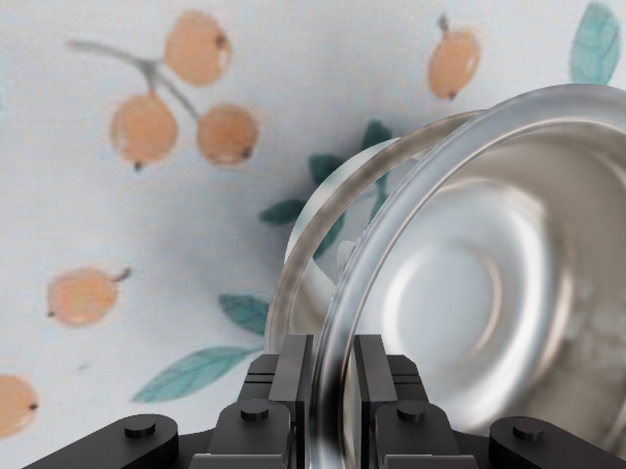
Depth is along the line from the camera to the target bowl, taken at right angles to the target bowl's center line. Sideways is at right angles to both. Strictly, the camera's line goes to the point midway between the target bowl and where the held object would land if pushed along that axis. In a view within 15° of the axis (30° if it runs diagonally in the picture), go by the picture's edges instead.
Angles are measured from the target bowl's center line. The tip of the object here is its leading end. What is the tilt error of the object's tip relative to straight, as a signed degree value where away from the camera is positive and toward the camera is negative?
+12°

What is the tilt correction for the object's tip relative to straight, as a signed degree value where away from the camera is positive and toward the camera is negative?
-12°

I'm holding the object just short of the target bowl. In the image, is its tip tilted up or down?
Down

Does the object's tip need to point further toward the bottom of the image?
No

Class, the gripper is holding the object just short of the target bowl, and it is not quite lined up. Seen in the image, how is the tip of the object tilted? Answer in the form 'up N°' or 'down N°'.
down 12°

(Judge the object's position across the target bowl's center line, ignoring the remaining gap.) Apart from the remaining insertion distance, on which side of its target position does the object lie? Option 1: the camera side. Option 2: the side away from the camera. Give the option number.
1

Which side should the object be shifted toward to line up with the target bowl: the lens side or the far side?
the far side

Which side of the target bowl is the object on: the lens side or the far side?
the lens side
